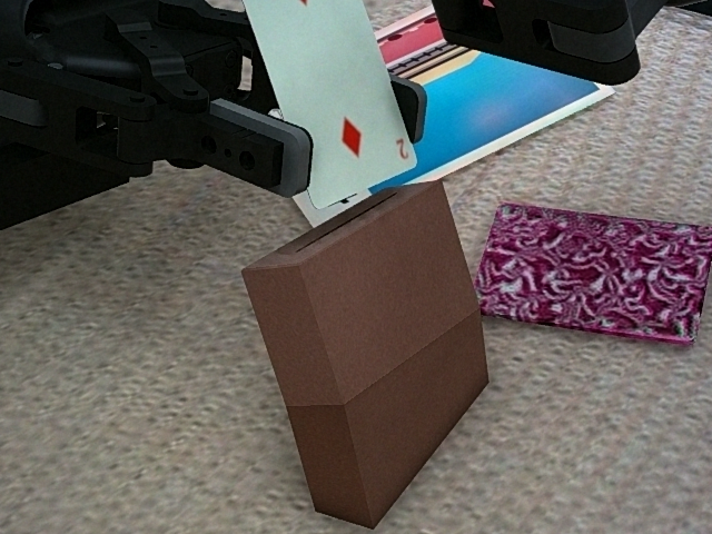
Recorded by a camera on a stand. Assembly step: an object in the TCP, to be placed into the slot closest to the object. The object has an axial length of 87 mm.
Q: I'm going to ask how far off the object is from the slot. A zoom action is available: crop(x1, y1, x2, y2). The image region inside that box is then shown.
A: crop(170, 0, 530, 360)
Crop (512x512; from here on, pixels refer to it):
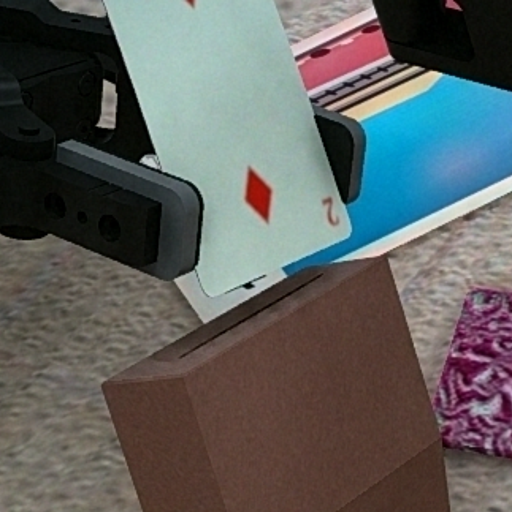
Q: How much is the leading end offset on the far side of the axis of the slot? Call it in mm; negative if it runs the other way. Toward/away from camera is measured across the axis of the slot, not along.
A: -10.6
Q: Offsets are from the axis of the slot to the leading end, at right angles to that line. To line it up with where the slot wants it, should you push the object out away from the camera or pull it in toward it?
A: Push out
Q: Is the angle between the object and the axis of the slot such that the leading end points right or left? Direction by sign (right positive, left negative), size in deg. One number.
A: 2
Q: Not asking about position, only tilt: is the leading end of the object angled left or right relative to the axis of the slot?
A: Right
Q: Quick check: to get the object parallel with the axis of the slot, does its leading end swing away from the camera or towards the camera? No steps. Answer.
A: Away
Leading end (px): (283, 266)
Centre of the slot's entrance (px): (253, 314)
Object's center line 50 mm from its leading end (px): (210, 60)
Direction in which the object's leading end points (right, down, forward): [0.33, 0.94, 0.11]
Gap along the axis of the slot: 11.0 mm
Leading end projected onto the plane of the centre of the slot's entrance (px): (296, 310)
